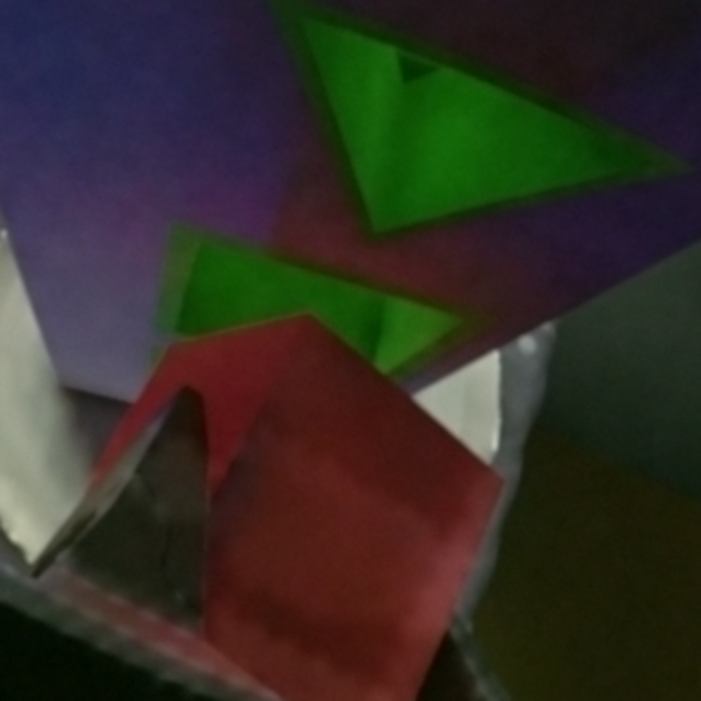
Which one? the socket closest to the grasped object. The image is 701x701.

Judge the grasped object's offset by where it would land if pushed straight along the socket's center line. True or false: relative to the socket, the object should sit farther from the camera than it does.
True
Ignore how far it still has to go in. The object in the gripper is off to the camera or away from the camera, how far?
To the camera, 12.6 mm.
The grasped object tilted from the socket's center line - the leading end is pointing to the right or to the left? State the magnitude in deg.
15 degrees right
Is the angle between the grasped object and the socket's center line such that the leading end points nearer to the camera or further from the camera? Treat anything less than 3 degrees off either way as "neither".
further
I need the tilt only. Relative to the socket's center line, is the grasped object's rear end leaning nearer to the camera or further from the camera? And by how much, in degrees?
4 degrees nearer
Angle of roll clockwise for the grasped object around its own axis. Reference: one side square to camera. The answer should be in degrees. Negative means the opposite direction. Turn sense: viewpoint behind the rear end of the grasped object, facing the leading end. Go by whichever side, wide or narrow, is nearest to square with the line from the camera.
31
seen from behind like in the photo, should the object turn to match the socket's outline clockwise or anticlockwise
anticlockwise
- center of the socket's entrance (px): [300, 324]
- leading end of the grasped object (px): [328, 406]
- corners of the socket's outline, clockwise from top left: [197, 241], [464, 319], [371, 382], [174, 331]
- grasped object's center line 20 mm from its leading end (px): [279, 502]
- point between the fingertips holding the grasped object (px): [281, 482]
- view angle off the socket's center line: 69 degrees
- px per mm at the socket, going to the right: 4.8
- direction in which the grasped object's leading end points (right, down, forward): [0.42, -0.85, 0.30]
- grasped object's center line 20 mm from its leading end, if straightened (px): [307, 513]
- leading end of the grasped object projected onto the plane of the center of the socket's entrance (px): [346, 310]
